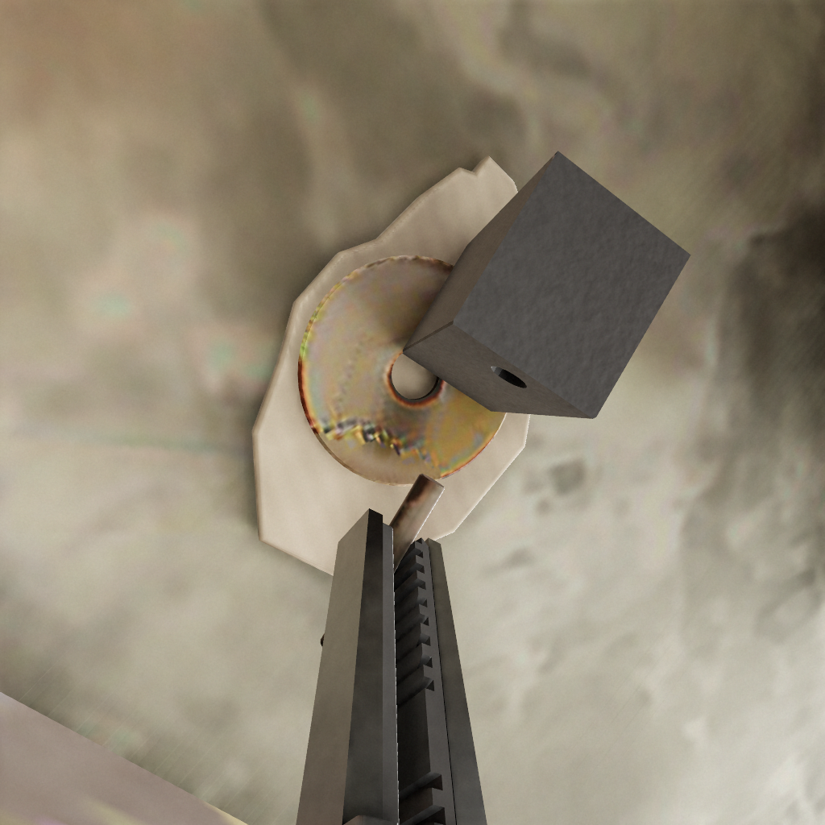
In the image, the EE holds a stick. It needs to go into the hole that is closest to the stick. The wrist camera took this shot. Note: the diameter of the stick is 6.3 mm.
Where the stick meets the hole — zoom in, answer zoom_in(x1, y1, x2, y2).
zoom_in(350, 300, 660, 610)
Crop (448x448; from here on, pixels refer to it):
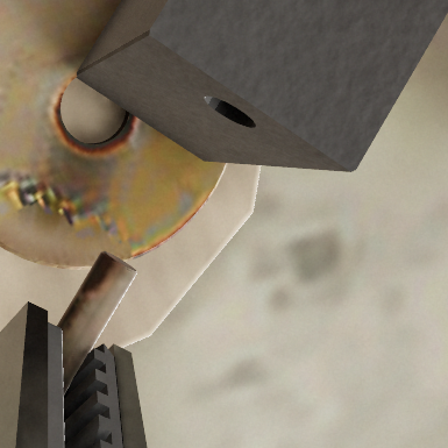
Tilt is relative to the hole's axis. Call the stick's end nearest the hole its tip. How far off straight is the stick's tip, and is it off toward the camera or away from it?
5°, toward the camera
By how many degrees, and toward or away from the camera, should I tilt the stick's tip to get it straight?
5 degrees, away from the camera.
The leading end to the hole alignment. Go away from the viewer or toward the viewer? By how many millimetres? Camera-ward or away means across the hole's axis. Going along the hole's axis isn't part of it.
Toward, 5.0 mm
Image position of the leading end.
[120, 260]
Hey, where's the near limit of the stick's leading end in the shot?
[118, 262]
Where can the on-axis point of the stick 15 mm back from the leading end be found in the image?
[69, 345]
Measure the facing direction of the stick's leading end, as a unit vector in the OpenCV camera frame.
[0.51, -0.86, -0.01]
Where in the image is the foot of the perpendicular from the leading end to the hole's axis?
[134, 270]
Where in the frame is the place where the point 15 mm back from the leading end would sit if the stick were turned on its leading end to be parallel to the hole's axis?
[68, 346]
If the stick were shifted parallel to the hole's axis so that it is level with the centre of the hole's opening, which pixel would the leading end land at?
[211, 109]
